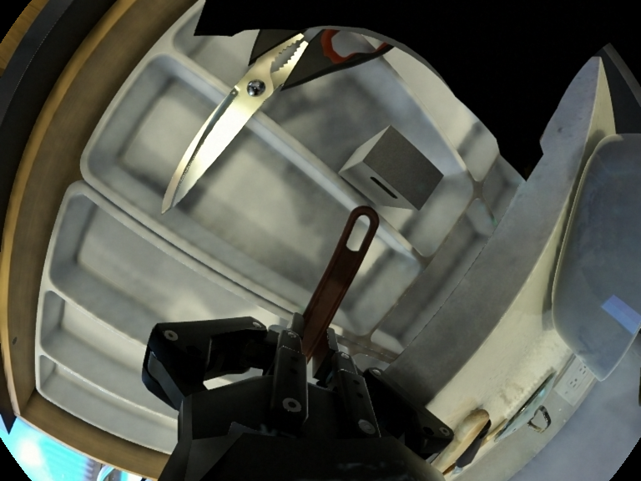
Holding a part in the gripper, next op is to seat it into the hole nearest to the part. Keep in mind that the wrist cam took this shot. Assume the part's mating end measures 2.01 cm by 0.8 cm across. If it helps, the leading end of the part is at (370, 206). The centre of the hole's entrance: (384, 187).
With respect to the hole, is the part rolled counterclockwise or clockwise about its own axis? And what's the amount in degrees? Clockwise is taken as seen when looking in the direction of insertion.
counterclockwise, 5°

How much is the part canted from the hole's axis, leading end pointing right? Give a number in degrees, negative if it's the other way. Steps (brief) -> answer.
Leading end at (370, 206)
50 mm back along its center line: (336, 278)
If it were straight, that would be at (322, 269)
The difference has a component of 17.2 px right
At about 1.57 px/mm, that's 17.2 / 1.57 = 11.0 mm
Its rear end leans asin(11.0 / 50) = 13° that way, so its leading end points left
So: -13

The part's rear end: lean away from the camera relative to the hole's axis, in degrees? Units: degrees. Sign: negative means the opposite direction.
0

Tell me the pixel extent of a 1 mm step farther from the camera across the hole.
0.4

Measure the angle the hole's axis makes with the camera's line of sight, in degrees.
77°

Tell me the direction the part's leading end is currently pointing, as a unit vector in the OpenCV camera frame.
[0.42, -0.91, -0.05]

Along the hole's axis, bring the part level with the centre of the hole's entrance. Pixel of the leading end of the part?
(383, 189)
